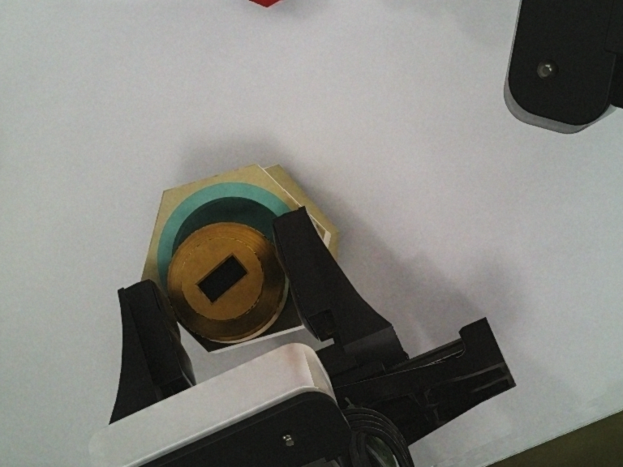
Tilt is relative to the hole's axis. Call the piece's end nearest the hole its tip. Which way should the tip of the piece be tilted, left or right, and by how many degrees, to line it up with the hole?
Left, 2 degrees
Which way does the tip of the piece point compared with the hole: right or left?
Right
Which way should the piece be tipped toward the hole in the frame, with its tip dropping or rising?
rising
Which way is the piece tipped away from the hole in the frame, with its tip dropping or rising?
dropping
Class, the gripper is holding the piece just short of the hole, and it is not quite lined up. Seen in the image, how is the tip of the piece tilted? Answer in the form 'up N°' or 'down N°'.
down 4°
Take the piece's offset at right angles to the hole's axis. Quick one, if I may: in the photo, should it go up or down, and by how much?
Up, 9.7 mm
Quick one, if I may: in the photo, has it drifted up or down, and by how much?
Down, 9.7 mm
